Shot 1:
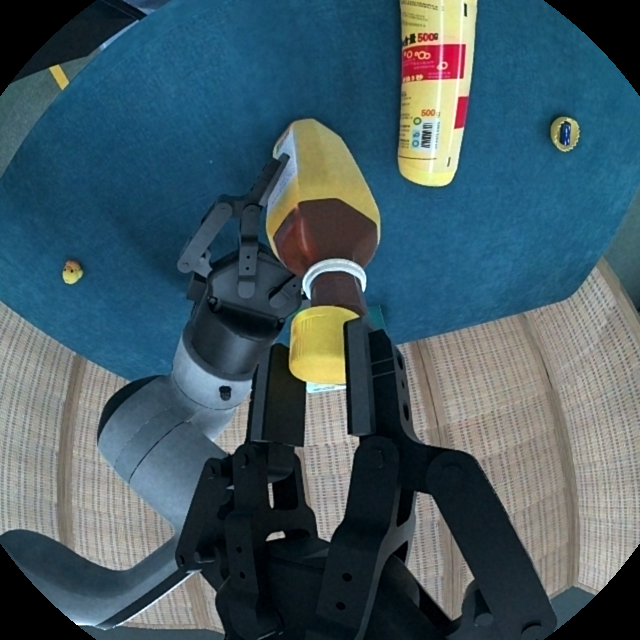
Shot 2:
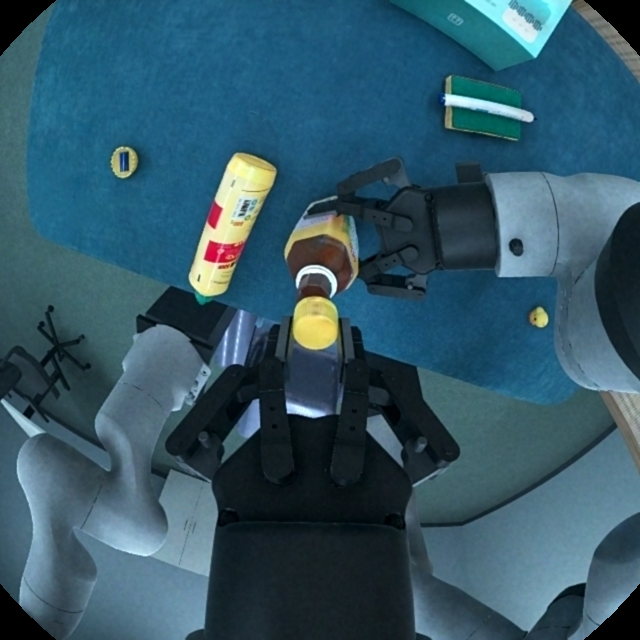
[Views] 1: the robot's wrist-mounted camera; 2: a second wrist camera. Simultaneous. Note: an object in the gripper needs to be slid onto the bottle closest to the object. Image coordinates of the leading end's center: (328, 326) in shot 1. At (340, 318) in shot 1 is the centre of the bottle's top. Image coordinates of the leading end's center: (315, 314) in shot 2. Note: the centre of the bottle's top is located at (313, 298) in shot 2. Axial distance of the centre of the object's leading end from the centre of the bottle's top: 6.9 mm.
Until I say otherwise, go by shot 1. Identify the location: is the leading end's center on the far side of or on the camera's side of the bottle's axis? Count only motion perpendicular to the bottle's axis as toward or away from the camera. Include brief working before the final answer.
Shot 1: leading end at (328, 326), bottle at (340, 318)
Shot 2: leading end at (315, 314), bottle at (313, 298)
Let g be the gap along the axis, d the offset away from shot 1's camera, and s the offset to the right in shot 1
s ≈ -5.5 mm
In shot 1 it looks 2.4 mm out along the axis: 0.85 g + 0.53 d + 0.01 s = 2.4
In shot 2 it looks 10.0 mm out along the axis: 0.54 g - 0.81 d - 0.24 s = 10.0
Solving: g = 6.8 mm, d = -6.2 mm
Answer: Camera's side
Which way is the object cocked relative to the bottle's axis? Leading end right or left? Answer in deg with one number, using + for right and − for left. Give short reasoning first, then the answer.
Leading end at (328, 326)
10 mm back along its center line: (328, 348)
If it were straight, that would be at (331, 349)
The difference has a component of 2.6 px left
At about 2.61 px/mm, that's 2.6 / 2.61 = 1.0 mm
Its back end leans asin(1.0 / 10) = 6° that way, so its leading end points right
Answer: 6
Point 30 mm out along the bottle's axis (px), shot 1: (351, 384)
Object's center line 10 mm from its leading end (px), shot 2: (314, 324)
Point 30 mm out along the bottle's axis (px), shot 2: (307, 325)
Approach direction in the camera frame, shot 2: [0.09, -0.59, 0.80]
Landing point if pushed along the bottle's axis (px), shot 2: (316, 308)
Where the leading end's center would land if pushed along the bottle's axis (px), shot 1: (326, 312)
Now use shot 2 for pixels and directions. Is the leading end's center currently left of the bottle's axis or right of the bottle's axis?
Right
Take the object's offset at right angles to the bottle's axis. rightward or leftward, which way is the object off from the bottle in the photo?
rightward
